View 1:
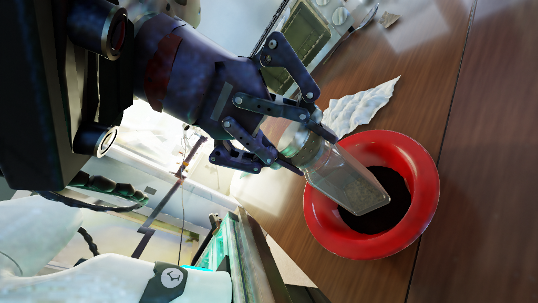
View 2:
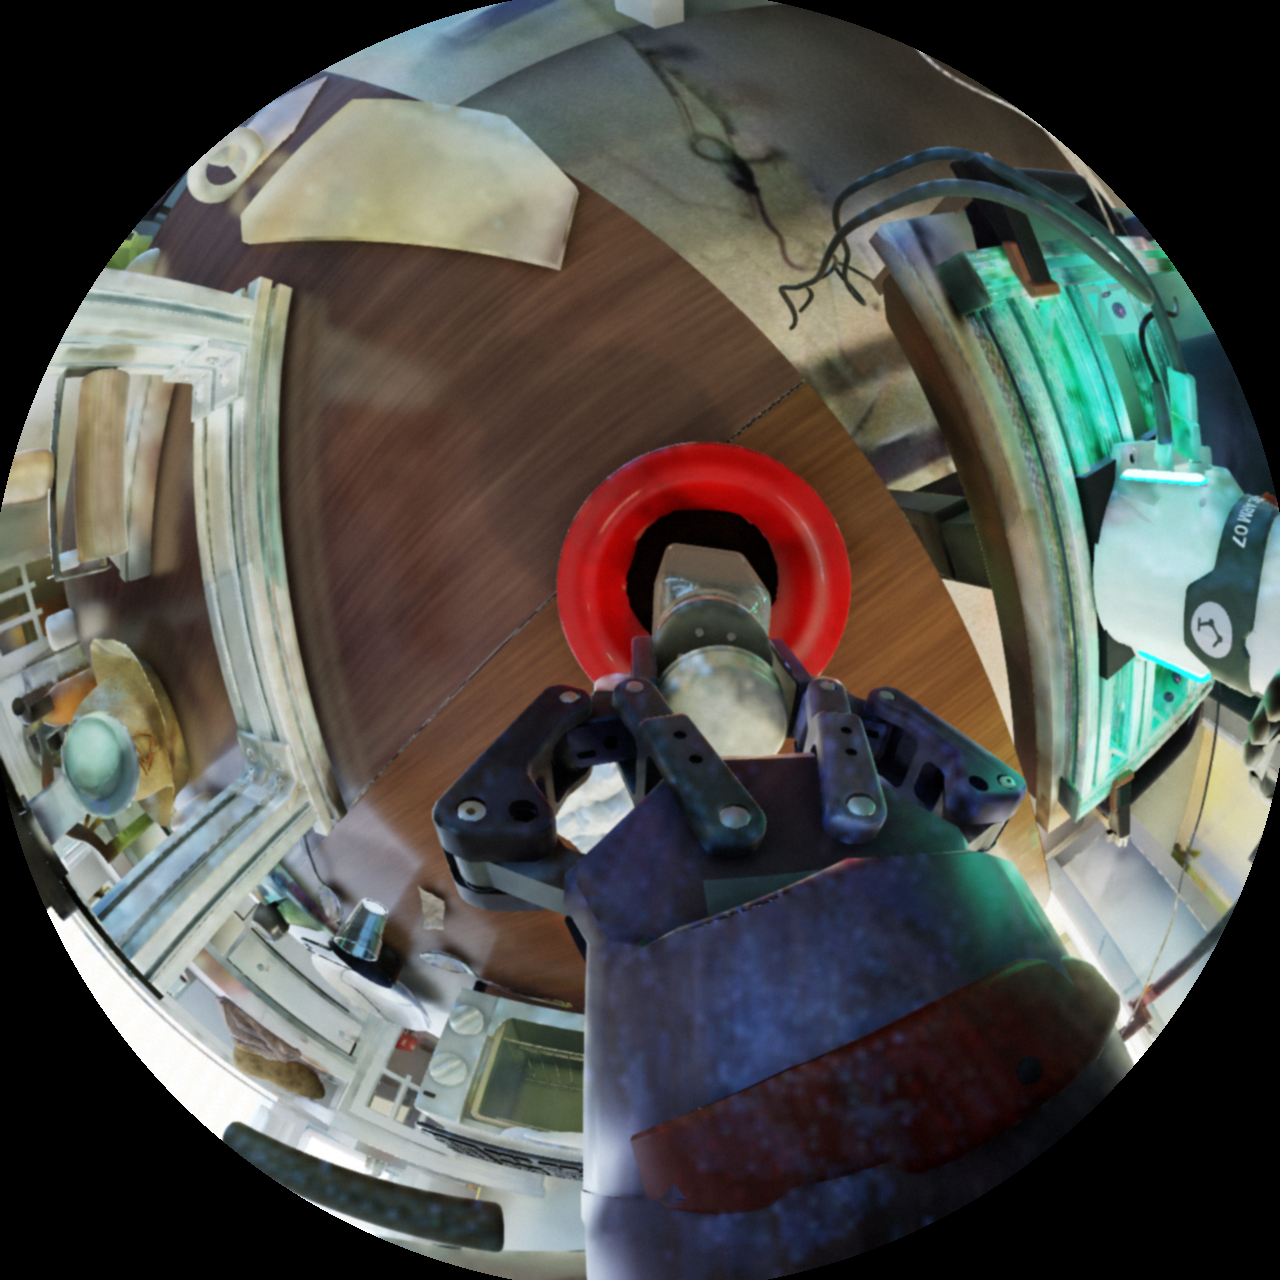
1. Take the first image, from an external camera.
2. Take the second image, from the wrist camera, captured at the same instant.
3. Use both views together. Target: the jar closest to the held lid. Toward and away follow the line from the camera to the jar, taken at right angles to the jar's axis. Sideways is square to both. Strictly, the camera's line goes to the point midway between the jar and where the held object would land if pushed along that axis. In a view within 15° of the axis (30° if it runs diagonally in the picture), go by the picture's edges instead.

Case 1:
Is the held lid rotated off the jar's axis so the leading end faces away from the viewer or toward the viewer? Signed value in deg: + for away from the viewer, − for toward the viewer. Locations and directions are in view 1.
-7
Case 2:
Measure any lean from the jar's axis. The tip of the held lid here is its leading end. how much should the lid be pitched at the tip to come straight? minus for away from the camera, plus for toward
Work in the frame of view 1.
-7°
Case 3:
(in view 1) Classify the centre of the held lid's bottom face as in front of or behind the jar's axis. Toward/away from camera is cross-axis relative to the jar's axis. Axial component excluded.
behind
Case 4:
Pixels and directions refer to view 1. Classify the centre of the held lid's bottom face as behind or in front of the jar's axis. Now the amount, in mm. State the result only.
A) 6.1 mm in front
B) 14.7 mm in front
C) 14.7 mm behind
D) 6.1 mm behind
C
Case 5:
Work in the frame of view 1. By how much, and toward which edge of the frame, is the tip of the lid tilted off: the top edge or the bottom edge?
3° toward the top edge
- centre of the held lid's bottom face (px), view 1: (297, 140)
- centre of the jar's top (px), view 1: (304, 148)
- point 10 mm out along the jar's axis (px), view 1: (297, 143)
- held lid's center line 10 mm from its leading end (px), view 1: (289, 135)
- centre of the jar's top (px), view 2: (712, 662)
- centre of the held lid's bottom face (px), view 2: (719, 708)
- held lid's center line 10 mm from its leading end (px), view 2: (724, 725)
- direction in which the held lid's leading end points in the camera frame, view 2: [-0.01, -0.41, 0.91]
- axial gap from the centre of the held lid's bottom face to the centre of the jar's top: 4.9 mm
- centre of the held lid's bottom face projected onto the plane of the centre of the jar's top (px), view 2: (718, 702)
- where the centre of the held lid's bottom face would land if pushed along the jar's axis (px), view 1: (300, 142)
